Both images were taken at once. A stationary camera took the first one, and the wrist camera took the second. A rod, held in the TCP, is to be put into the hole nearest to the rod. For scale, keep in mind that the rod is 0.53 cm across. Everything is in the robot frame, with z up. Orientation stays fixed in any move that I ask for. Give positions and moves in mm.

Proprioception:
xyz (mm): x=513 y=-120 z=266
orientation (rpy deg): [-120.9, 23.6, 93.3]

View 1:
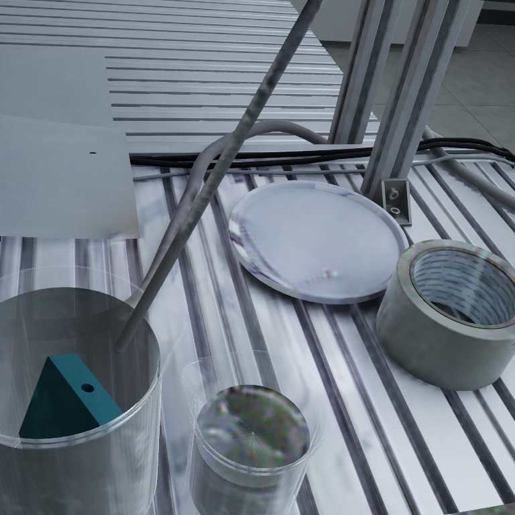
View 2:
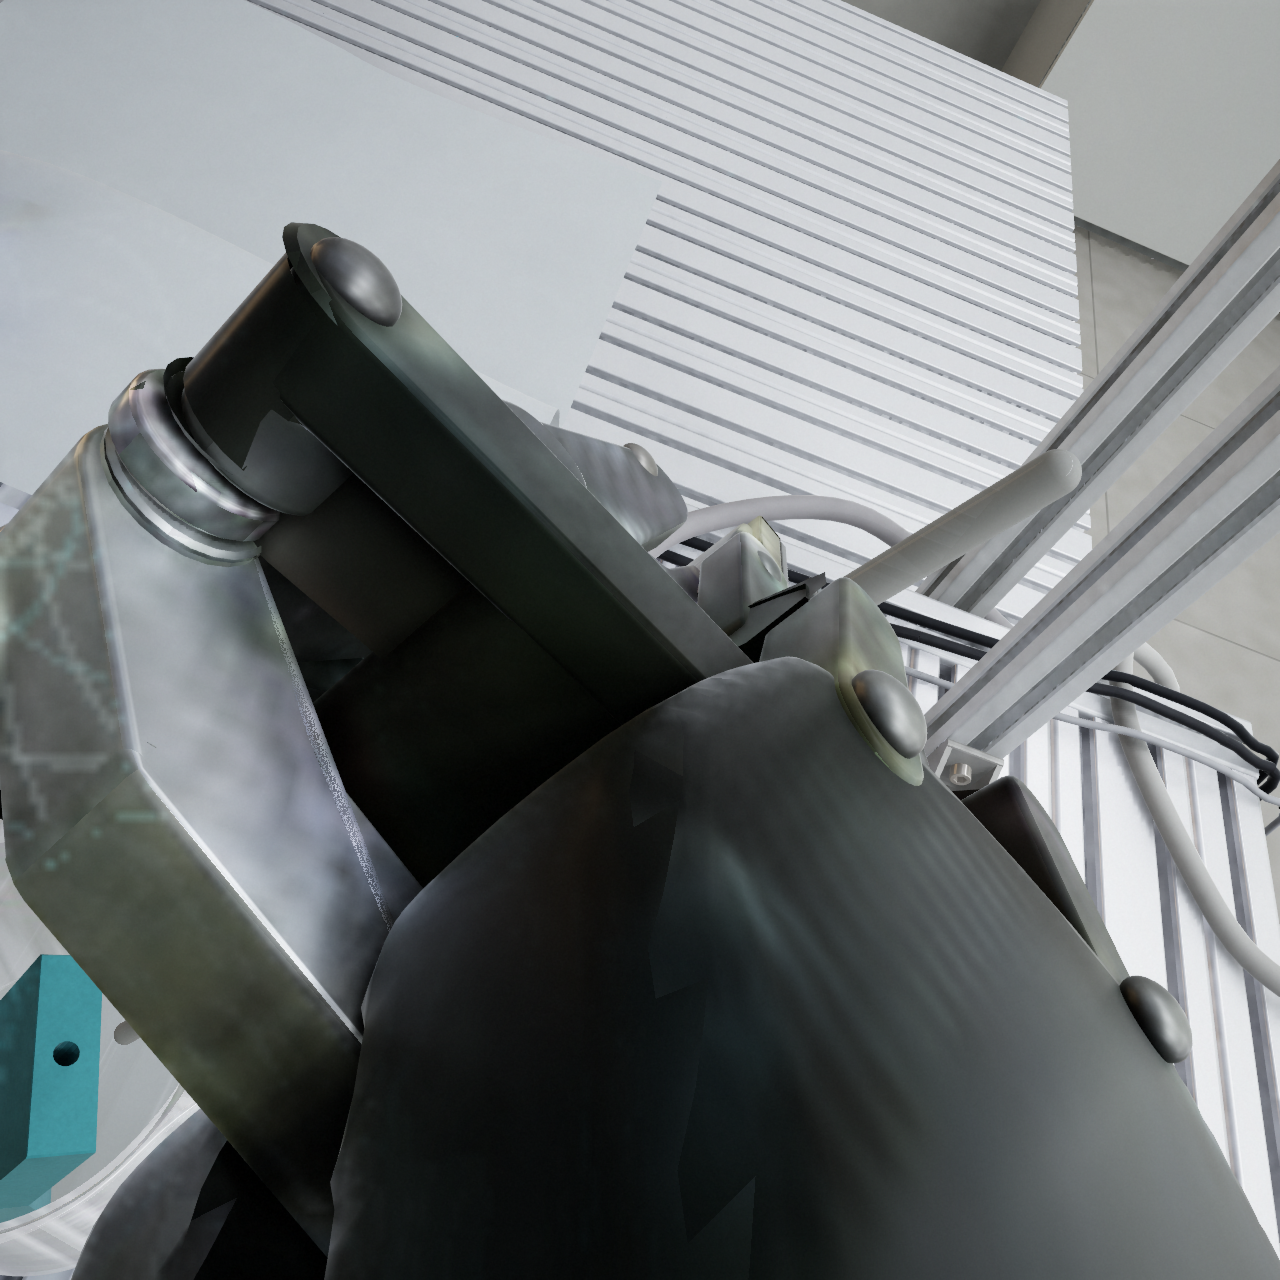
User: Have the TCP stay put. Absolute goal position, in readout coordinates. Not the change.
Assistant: x=513 y=-120 z=266
